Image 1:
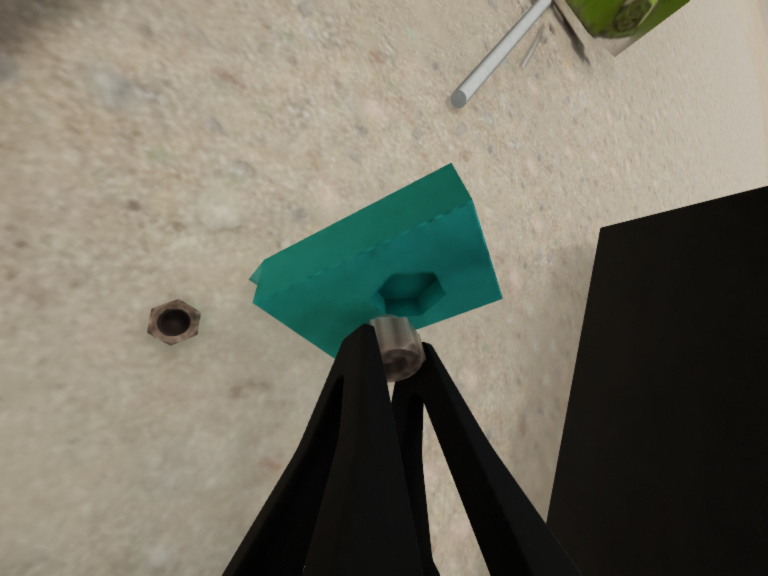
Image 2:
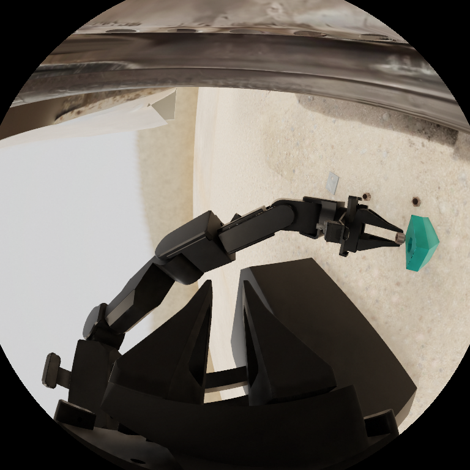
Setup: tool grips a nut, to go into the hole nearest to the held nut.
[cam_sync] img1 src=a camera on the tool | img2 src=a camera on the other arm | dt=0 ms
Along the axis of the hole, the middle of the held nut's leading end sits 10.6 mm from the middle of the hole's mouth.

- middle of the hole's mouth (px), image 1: (408, 296)
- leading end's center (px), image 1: (385, 327)
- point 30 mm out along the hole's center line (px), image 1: (423, 374)
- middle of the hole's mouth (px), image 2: (409, 245)
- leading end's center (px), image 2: (404, 239)
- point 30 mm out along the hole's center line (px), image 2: (394, 241)
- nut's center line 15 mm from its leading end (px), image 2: (396, 237)
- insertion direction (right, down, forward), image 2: [0.75, 0.18, -0.64]
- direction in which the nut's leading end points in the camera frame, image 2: [0.80, 0.19, -0.56]
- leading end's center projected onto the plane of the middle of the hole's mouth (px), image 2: (409, 240)
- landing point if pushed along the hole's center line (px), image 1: (382, 302)
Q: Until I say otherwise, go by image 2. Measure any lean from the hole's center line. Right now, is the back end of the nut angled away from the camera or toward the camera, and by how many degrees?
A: Toward the camera, 5 degrees
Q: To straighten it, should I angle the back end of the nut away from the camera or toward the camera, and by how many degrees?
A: Away from the camera, 5 degrees
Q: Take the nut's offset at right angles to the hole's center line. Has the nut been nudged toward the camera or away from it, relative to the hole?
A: Away from it
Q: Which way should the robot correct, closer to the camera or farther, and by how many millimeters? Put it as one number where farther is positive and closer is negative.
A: -6 mm
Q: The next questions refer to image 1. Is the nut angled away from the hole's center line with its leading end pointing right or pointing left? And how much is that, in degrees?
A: left, 2°
